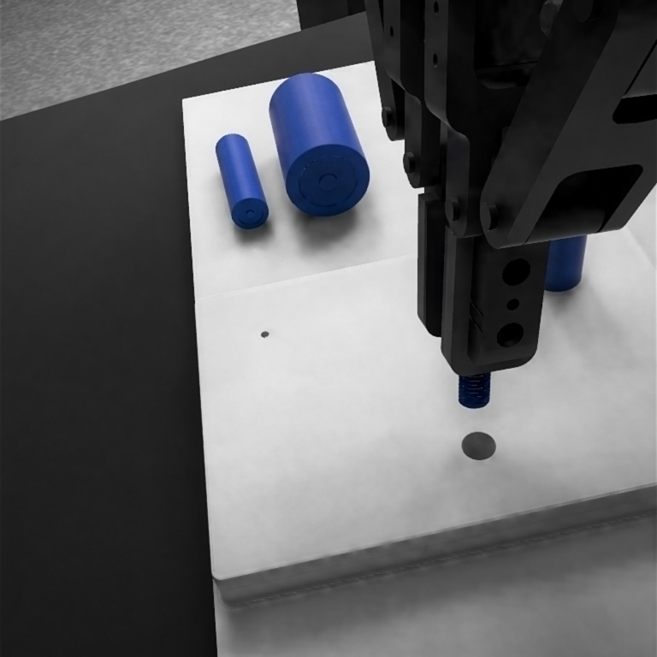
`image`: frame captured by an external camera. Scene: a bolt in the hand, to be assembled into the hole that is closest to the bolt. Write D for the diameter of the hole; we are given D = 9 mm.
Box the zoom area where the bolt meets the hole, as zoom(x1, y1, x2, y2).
zoom(410, 340, 550, 480)
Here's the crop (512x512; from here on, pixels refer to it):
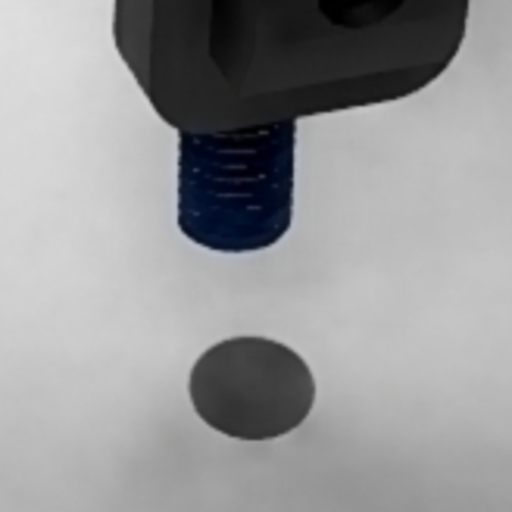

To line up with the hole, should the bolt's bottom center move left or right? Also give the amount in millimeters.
right, 1.5 mm

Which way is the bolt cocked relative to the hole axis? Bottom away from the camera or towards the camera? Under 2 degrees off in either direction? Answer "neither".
towards

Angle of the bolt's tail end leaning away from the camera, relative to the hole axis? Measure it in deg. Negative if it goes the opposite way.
13

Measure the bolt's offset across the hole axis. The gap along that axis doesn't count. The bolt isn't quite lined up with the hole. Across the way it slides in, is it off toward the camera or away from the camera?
away

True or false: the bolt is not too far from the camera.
False

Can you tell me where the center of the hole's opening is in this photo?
(251, 387)

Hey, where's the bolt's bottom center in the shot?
(234, 221)

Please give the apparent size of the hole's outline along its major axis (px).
123 px

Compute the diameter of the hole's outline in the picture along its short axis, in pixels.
99 px

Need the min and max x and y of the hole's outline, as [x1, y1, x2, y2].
[190, 338, 313, 437]

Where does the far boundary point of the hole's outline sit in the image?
(252, 337)

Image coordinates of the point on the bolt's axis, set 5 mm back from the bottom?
(236, 167)

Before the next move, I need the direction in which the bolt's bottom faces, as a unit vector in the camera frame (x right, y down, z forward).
[0.08, 0.84, 0.54]

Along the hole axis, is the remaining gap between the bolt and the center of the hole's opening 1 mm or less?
no

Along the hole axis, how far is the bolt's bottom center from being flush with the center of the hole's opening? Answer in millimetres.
11.1 mm

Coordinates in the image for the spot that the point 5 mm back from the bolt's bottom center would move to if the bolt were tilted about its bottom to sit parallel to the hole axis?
(235, 178)

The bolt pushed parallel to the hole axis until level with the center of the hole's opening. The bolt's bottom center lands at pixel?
(233, 312)
